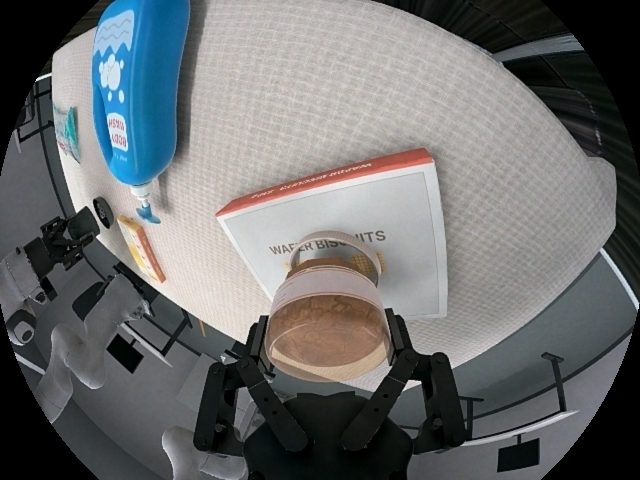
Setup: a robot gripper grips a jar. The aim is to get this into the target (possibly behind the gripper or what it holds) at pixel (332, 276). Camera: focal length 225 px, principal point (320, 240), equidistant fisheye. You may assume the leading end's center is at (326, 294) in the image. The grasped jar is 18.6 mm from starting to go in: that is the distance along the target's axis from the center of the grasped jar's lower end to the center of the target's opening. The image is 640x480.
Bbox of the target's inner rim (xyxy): [291, 240, 376, 303]
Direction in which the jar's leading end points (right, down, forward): [0.01, -0.48, 0.88]
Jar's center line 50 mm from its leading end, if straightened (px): (308, 346)
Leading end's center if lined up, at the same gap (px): (327, 291)
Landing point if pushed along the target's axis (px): (331, 279)
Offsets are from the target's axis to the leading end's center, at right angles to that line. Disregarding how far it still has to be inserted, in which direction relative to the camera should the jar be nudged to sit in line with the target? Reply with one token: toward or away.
toward
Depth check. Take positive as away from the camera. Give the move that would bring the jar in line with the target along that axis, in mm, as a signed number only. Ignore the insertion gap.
-4
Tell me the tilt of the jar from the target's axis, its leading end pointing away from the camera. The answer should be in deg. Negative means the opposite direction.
11
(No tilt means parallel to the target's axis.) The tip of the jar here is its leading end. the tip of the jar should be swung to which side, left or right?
right
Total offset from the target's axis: 4 mm
